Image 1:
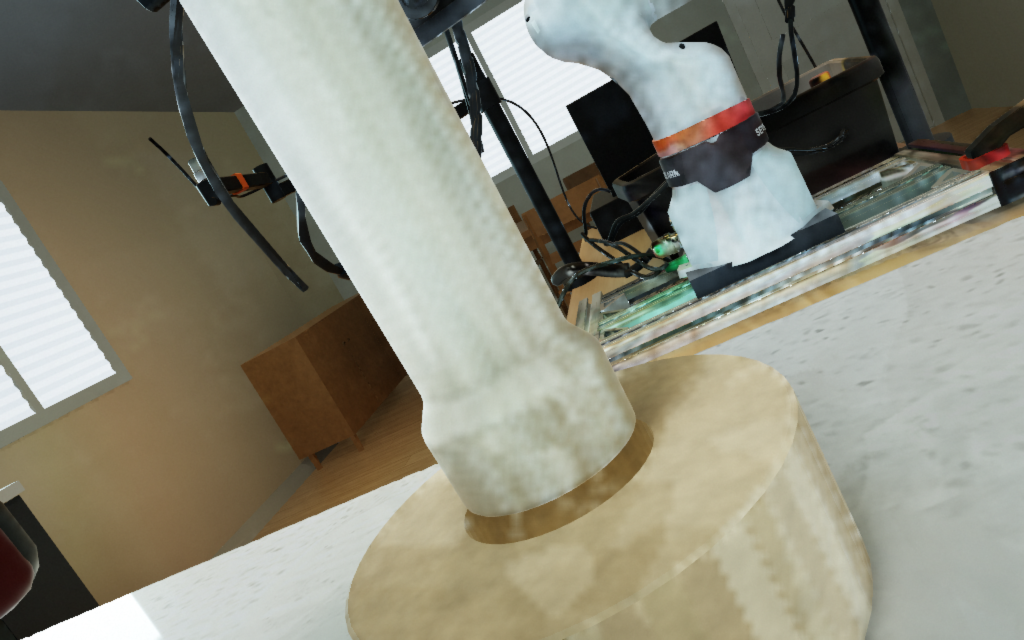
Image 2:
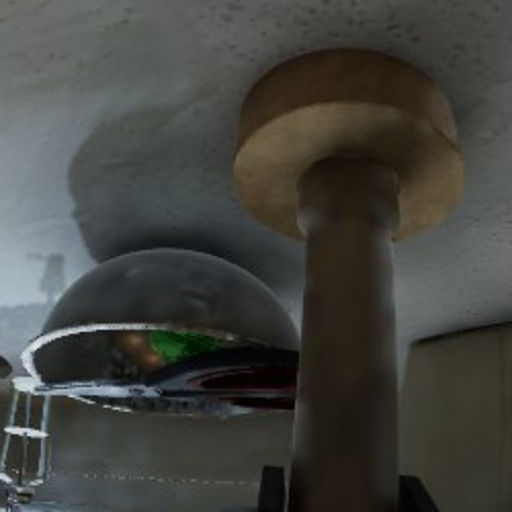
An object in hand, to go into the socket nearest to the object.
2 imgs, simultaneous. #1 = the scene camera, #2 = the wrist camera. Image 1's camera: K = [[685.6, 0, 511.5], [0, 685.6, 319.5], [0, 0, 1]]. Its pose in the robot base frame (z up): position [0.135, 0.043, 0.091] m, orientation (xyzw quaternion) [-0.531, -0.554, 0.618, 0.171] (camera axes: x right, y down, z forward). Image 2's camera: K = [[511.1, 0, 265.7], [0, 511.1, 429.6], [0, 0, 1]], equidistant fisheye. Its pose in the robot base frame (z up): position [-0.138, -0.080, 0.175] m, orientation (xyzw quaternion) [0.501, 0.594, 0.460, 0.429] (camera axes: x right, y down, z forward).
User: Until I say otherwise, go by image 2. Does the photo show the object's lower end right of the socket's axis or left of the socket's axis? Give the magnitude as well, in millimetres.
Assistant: left, 0.4 mm
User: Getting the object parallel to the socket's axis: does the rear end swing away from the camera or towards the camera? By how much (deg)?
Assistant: away, 1 degree
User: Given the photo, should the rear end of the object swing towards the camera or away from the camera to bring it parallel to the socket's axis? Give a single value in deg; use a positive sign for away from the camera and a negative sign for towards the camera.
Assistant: 1
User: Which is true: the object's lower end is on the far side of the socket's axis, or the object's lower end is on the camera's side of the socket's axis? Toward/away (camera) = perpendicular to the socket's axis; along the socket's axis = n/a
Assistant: camera's side
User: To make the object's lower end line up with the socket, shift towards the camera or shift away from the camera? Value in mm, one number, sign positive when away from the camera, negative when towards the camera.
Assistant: 2.9
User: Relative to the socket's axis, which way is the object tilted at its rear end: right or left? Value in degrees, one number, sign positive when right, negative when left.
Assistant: -1
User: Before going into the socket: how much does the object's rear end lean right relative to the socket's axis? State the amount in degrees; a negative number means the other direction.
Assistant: -1
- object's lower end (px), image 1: (551, 461)
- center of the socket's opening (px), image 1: (556, 475)
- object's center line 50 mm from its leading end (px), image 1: (432, 249)
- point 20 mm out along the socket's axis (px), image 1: (510, 392)
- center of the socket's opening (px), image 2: (349, 187)
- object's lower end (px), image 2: (348, 186)
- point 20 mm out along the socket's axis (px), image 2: (350, 225)
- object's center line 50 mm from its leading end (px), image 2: (349, 290)
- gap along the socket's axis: 2.0 mm
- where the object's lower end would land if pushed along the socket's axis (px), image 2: (348, 183)
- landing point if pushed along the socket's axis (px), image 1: (555, 469)
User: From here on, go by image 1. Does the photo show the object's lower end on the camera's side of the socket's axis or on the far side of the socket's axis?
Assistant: far side
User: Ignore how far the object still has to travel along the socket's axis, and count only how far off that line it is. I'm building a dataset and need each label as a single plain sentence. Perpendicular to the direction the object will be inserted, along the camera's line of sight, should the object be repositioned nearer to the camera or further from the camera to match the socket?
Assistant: It should be repositioned nearer to the camera.
